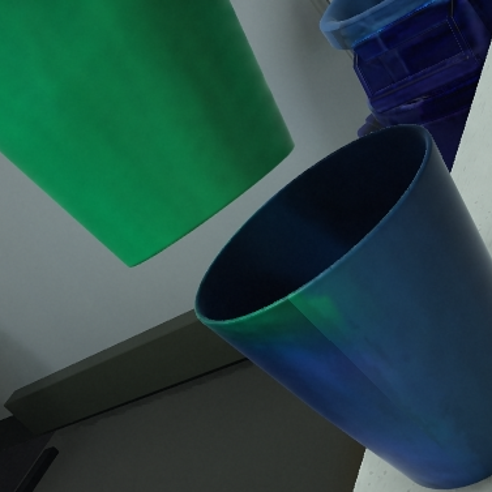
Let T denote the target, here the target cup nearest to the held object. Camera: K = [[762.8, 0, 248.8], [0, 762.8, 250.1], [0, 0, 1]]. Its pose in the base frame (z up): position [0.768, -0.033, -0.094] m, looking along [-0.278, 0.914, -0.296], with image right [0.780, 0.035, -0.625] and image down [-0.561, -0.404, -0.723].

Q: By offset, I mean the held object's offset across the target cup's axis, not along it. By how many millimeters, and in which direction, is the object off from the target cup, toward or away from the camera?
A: 11 mm toward the camera

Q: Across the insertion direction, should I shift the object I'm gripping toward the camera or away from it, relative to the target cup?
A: I should shift it away from the camera.
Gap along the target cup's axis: 22 mm
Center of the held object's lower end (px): (212, 206)
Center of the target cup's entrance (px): (305, 218)

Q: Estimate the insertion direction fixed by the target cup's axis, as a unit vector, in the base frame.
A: [0.00, 0.00, -1.00]
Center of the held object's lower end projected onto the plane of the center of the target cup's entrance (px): (265, 268)

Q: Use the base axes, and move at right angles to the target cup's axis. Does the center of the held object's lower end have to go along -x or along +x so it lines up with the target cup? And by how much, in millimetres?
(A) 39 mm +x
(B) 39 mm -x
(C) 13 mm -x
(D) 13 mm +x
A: D

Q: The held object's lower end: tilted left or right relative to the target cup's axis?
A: Left
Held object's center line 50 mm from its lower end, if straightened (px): (73, 45)

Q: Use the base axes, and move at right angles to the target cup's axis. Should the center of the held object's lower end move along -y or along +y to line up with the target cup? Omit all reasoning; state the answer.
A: +y
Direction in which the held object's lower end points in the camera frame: [0.58, 0.80, 0.15]

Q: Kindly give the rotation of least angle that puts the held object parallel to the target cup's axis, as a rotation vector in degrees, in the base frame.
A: [9, -2, 0]
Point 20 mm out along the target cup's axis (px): (259, 162)

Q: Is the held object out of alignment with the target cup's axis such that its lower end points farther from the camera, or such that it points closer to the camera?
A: Closer

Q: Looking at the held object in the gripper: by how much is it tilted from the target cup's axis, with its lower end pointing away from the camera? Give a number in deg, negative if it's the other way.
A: -9

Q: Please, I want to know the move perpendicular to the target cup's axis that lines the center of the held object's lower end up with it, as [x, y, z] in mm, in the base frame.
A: [13.2, 14.6, 0.0]
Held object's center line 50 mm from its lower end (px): (88, 37)

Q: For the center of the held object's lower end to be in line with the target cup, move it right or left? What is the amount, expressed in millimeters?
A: Right, 16 mm
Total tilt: 10°
